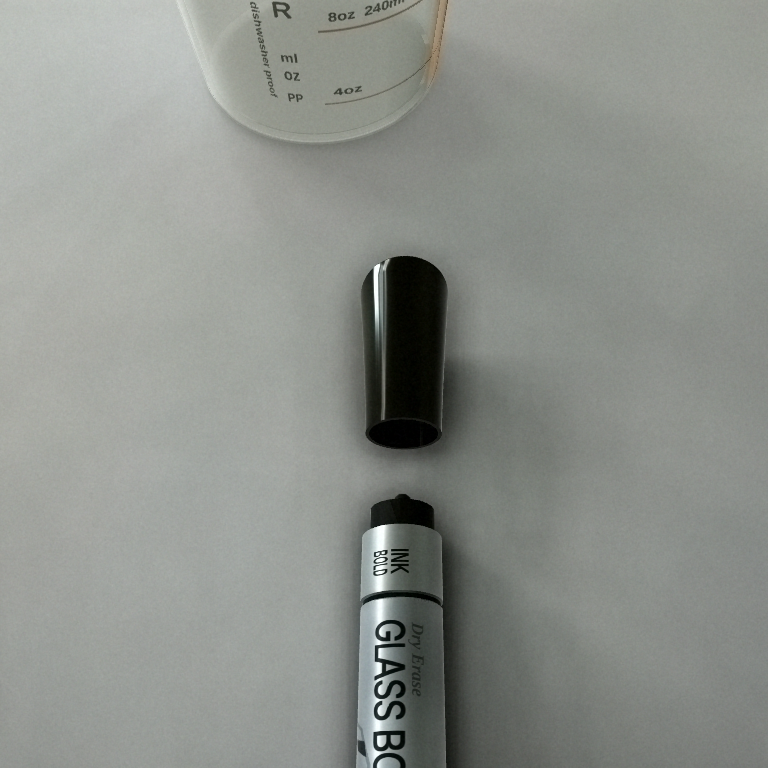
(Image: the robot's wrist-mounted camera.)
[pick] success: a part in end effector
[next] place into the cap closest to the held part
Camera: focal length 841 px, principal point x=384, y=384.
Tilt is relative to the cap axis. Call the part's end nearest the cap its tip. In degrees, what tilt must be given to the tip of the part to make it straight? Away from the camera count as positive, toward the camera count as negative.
-3°

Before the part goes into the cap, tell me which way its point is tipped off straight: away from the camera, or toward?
Away

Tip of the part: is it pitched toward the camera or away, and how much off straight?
Away, 3°

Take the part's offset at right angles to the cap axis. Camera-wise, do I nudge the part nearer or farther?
nearer

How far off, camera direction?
4.8 mm too far from the camera.
